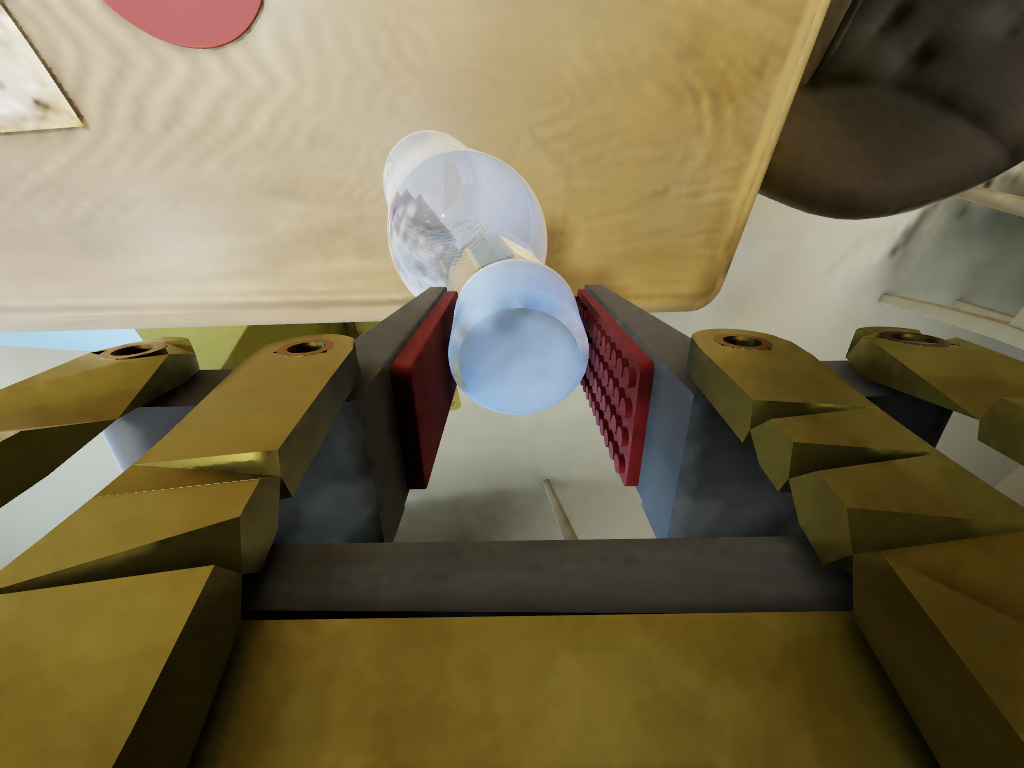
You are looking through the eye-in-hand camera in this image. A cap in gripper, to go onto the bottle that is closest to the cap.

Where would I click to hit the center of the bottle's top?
(510, 303)

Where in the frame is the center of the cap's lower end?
(515, 318)

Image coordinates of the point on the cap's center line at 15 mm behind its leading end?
(517, 346)

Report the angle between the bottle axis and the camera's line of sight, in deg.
27

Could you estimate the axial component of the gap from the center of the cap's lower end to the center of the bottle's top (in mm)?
5.4

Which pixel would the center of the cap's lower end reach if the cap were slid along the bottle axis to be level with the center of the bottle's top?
(510, 309)

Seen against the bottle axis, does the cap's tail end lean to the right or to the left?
Left

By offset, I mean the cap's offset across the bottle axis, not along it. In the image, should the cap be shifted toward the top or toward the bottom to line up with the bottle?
Toward the top
